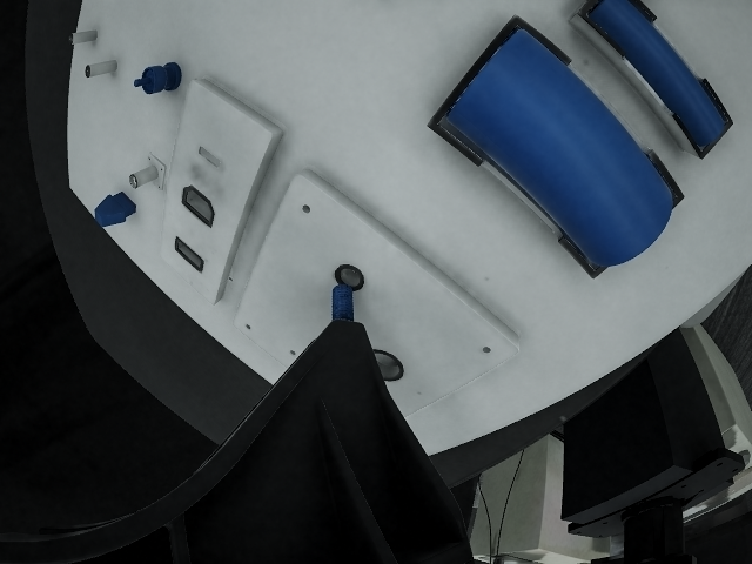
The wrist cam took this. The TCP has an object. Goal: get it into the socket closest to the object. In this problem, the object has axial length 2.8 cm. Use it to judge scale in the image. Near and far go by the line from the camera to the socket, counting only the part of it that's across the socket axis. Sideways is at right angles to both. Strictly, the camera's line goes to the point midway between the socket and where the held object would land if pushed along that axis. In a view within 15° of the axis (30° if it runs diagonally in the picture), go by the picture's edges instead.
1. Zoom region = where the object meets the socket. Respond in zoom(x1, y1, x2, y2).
zoom(280, 230, 400, 350)
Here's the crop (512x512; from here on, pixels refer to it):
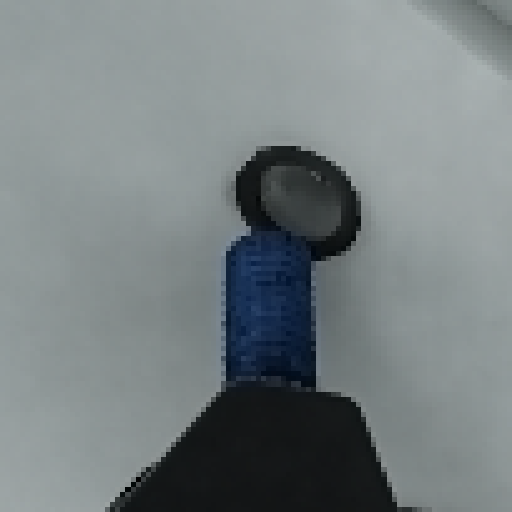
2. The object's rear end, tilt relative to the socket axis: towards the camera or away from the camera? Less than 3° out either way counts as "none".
none
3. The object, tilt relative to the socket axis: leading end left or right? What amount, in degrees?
26° left
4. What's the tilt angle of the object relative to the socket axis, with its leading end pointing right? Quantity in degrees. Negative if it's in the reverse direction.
-26
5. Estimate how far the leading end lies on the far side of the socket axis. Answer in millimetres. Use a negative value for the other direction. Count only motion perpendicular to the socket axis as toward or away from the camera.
+4.4
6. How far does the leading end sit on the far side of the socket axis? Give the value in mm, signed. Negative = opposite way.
+4.4
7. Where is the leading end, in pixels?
[268, 256]
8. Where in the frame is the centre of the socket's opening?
[297, 204]
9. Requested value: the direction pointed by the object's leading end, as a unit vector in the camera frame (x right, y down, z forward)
[-0.04, -0.75, 0.66]
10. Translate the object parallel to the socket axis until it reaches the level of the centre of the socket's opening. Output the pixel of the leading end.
[283, 236]
